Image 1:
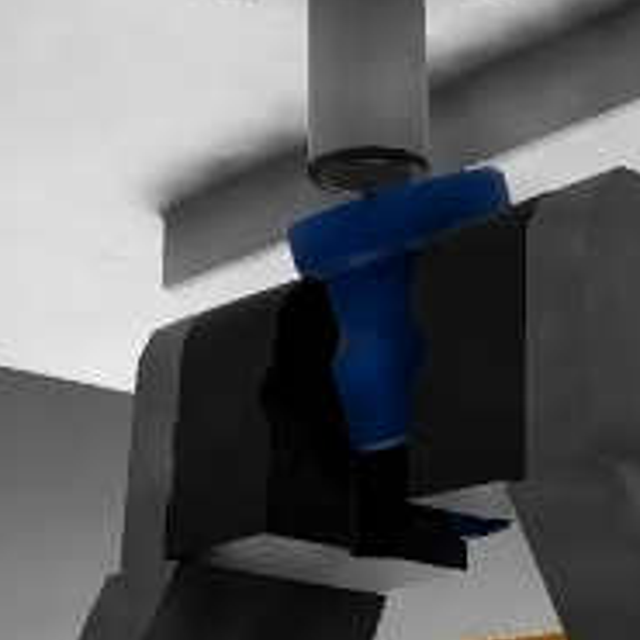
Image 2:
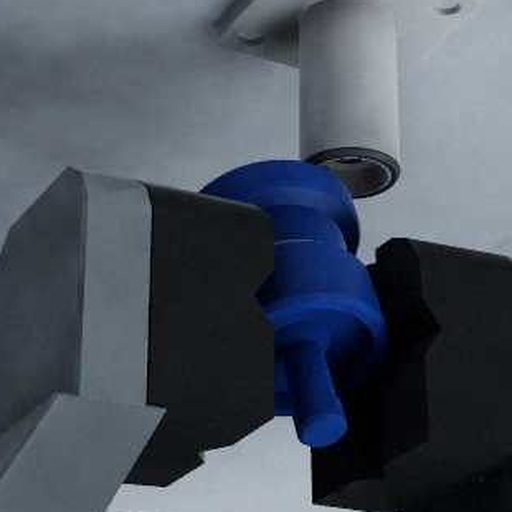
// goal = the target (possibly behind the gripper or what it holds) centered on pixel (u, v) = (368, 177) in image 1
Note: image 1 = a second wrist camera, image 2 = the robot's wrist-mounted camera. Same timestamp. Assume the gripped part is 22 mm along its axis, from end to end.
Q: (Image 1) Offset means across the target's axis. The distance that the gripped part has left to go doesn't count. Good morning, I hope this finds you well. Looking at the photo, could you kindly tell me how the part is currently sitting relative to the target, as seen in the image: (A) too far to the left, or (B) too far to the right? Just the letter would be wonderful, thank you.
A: B
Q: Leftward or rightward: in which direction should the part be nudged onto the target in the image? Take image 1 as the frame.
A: Leftward
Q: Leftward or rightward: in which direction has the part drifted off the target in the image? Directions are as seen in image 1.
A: Rightward
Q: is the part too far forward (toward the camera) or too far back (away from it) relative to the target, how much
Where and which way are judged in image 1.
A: too far forward, 7 mm
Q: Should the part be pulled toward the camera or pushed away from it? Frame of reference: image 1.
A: pushed
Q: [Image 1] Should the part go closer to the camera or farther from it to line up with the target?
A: Farther
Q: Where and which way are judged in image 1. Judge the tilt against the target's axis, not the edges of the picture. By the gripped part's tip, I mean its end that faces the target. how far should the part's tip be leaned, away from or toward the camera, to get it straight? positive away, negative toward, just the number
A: +17°
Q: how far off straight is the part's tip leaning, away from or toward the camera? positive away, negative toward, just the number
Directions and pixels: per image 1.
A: -17°
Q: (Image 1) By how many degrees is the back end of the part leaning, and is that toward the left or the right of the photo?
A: 15°, toward the right.
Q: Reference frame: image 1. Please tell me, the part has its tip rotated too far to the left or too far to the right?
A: Too far to the left.
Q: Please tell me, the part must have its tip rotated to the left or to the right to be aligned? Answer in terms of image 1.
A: To the right.
